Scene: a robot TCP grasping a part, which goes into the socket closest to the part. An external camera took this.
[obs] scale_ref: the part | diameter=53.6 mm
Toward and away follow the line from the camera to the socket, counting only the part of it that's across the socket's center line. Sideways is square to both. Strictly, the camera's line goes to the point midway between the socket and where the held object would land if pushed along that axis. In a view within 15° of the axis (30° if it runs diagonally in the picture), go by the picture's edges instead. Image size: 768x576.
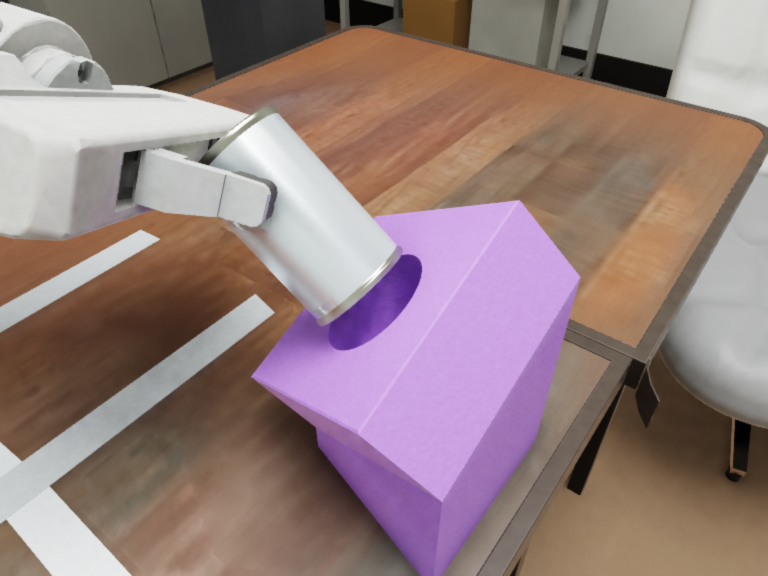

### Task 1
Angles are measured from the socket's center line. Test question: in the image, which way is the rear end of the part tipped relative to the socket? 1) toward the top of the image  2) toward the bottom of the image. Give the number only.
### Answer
1
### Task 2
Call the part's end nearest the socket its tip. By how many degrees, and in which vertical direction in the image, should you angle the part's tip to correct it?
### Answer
3° up
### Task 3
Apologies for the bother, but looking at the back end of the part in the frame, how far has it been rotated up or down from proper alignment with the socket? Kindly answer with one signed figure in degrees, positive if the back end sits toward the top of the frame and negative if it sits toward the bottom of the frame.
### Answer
+3°
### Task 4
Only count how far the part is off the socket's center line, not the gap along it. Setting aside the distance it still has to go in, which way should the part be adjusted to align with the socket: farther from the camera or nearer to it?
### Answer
Nearer
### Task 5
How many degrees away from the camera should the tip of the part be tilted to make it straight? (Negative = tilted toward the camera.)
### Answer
16°
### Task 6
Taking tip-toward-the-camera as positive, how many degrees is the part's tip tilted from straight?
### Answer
16 degrees
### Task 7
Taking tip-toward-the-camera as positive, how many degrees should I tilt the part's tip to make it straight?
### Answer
-16 degrees
